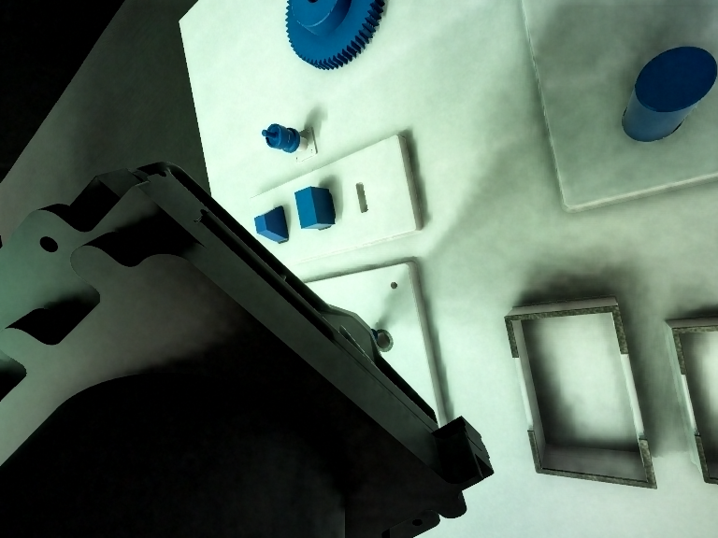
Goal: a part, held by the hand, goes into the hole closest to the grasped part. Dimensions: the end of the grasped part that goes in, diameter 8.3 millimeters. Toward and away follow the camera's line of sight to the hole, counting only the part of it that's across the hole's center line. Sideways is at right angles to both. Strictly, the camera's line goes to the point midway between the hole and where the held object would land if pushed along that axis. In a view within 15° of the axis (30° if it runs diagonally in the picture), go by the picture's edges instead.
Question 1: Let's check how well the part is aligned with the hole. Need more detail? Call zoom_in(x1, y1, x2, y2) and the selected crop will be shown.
zoom_in(320, 280, 420, 380)
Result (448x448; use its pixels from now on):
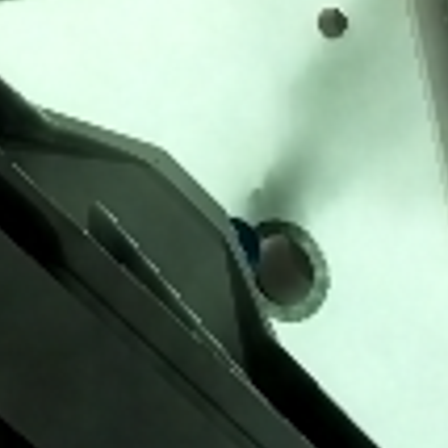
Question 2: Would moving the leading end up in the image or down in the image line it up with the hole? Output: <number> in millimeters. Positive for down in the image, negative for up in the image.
5.1
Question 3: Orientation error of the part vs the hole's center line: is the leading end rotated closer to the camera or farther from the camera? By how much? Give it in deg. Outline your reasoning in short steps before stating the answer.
Leading end at (230, 249)
10 mm back along its center line: (194, 250)
If it were straight, that would be at (185, 271)
The difference has a component of 14.9 px closer to the camera
At about 6.98 px/mm, that's 14.9 / 6.98 = 2.1 mm
Its back end leans asin(2.1 / 10) = 12° that way, so its leading end points farther from the camera
So: Farther, 12°
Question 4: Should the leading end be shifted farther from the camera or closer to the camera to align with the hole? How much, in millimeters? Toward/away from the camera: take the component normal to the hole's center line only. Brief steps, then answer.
Leading end at (230, 249), hole at (282, 271)
Gap along the axis ≈ 4.4 mm
Pushed straight in, it lands at (248, 241)
Its miss has a component of 17.2 px farther from the camera
Scale that way ≈ 6.76 px/mm
Offset = 17.2 / 6.76 = 2.5 mm
So: Closer, 2.5 mm
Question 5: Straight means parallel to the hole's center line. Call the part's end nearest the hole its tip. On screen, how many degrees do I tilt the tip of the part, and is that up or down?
10°, up
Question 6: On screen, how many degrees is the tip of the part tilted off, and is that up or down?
10°, down
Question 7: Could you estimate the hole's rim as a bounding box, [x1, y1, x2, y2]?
[251, 235, 314, 306]
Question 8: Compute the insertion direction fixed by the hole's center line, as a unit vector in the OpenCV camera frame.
[0.54, -0.09, 0.84]
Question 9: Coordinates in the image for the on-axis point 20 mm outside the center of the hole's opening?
(195, 317)
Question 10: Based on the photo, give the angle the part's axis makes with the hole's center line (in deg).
16°
